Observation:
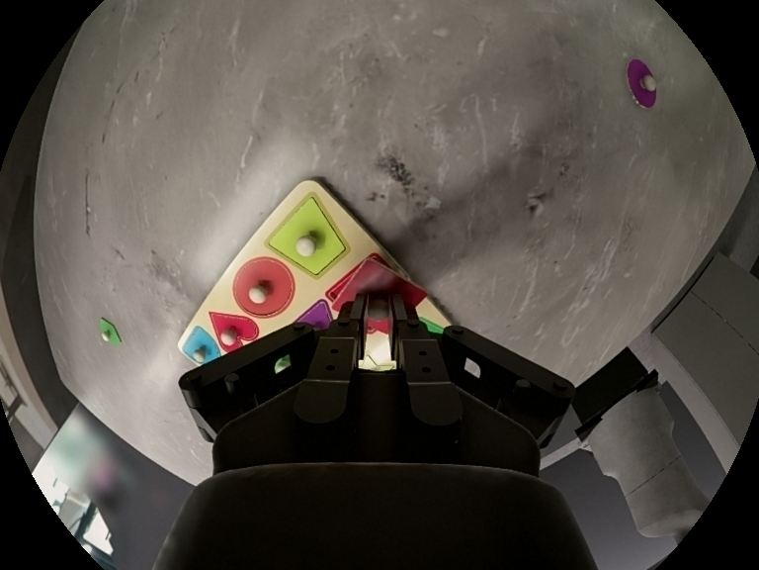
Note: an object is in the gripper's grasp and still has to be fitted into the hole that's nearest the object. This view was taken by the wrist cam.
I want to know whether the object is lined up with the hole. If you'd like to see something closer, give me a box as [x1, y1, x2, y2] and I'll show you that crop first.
[290, 170, 480, 360]
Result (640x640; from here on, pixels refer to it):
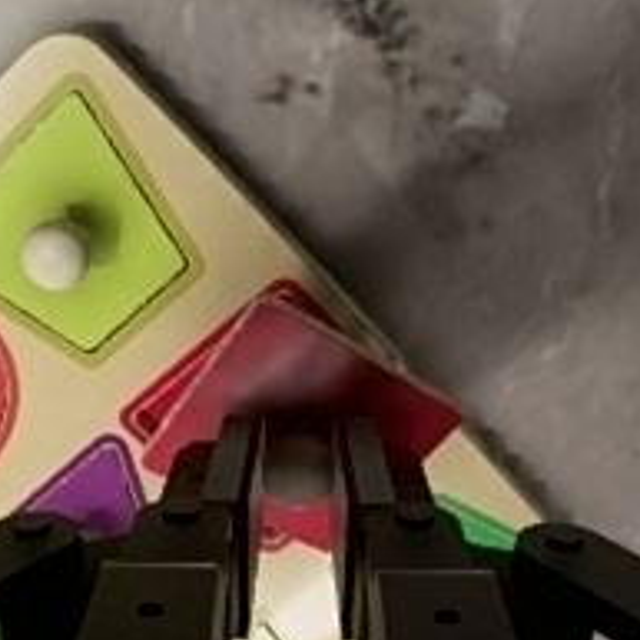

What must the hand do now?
Swing the object's tail end 8.9° toward the viewer, pivoting on its leading end. Roll it 14.7° clockwise, as seen from its tail end. Shift the object 4 mm to the left and 14 mm away from the viewer. Then push it straight in.

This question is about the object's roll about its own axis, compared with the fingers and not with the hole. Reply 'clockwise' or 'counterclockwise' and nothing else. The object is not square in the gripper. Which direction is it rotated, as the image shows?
clockwise

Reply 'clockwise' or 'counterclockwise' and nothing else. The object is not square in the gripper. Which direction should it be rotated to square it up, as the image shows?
counterclockwise

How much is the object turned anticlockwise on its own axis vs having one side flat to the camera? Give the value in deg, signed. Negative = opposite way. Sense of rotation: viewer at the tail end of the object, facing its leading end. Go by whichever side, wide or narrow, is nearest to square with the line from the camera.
-32.9

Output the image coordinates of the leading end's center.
(299, 430)

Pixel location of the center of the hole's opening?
(277, 427)

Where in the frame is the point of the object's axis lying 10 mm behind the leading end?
(298, 469)

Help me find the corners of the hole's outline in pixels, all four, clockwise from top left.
(129, 418), (284, 289), (424, 436), (270, 544)

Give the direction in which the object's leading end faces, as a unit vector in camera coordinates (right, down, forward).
[0.01, -0.61, 0.79]

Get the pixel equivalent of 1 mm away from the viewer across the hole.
4.2

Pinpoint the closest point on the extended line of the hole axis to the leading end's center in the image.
(272, 493)

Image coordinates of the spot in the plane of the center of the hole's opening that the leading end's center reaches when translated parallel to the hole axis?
(300, 368)
